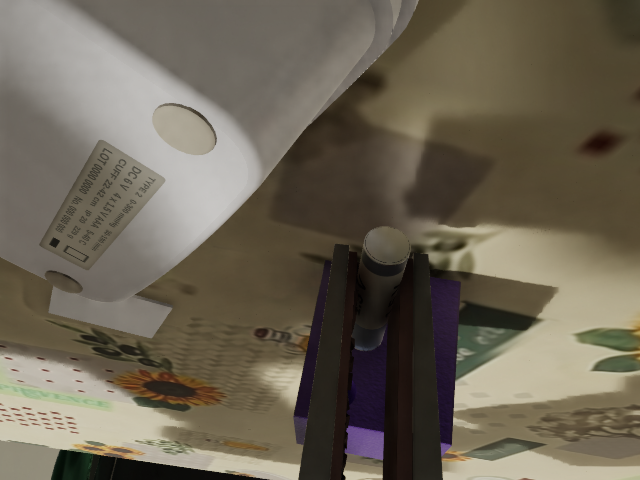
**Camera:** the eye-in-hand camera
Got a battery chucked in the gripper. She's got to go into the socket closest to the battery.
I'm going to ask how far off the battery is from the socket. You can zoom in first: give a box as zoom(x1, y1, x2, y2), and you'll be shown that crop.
zoom(230, 250, 460, 480)
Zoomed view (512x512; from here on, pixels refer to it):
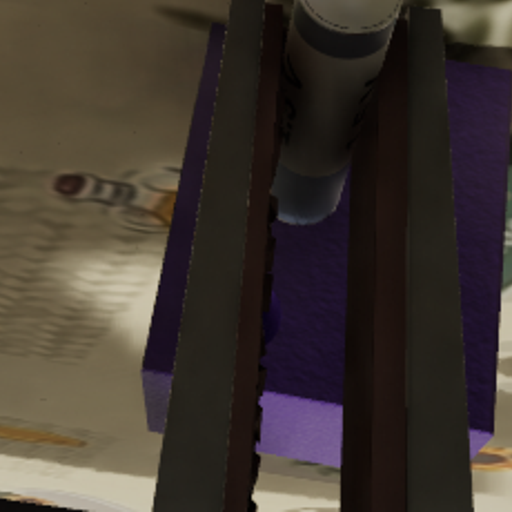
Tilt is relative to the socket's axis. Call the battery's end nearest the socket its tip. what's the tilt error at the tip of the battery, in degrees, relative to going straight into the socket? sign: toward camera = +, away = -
+4.8°
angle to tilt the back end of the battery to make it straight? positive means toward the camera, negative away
+4.8°
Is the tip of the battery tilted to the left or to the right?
The tip is tilted to the left.
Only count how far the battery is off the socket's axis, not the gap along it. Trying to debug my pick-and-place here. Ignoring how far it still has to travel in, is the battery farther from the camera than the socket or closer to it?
Farther
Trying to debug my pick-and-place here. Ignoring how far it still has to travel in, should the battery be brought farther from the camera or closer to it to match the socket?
Closer
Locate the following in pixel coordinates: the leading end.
(297, 192)
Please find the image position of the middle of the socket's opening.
(243, 313)
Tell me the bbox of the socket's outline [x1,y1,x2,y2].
[205, 276, 281, 351]
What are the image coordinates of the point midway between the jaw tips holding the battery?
(324, 54)
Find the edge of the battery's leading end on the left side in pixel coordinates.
(257, 185)
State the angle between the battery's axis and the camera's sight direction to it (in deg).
27.5
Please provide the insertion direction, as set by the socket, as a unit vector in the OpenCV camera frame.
[-0.01, 0.53, 0.85]
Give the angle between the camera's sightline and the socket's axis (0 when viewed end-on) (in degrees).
17.1
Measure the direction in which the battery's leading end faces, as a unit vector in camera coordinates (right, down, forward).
[-0.05, 0.59, 0.81]
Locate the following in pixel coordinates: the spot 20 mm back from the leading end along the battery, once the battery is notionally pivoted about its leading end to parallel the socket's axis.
(310, 124)
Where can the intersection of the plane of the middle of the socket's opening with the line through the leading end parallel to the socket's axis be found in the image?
(282, 272)
